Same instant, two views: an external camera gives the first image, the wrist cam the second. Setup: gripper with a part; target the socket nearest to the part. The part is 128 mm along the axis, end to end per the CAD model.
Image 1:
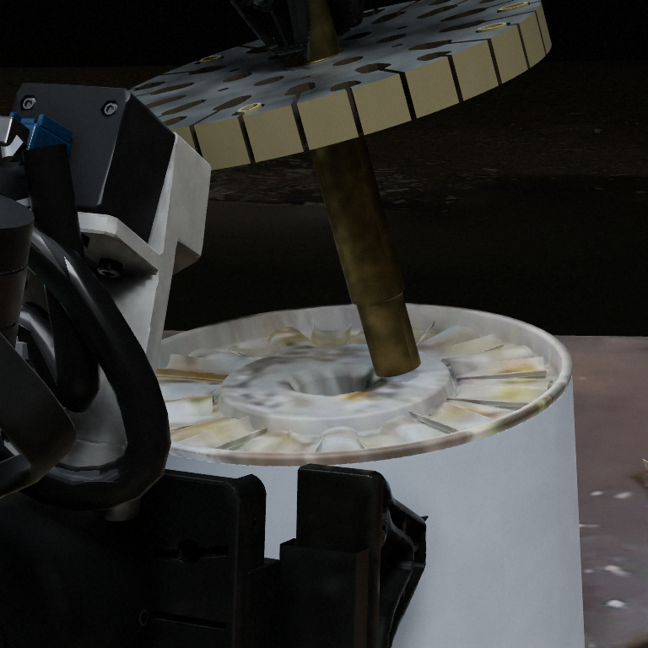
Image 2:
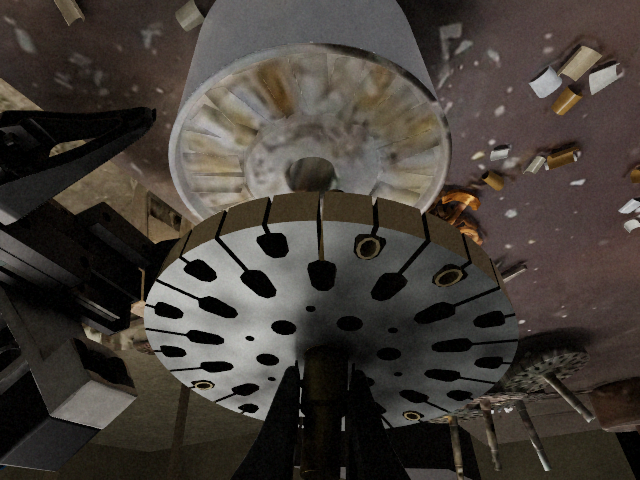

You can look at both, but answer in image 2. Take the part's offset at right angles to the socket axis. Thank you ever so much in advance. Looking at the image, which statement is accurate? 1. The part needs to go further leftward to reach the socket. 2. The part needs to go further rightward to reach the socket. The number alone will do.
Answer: 1
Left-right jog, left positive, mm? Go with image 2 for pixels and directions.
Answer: 10.8 mm
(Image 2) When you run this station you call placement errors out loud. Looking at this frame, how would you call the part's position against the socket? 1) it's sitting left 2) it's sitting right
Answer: 2
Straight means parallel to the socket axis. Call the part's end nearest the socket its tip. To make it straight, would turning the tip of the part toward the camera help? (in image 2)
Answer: Yes
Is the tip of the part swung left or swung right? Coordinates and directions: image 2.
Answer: It's swung right.
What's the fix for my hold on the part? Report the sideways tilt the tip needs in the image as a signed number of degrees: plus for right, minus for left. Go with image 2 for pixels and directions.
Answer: -5.7°
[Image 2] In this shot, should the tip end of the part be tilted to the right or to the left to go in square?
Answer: It should be tilted to the left.
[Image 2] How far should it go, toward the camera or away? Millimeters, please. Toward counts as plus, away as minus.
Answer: +14.3 mm
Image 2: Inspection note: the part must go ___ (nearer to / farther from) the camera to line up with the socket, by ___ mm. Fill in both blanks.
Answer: Nearer to, 14.3 mm
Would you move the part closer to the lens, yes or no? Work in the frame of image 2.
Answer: Yes
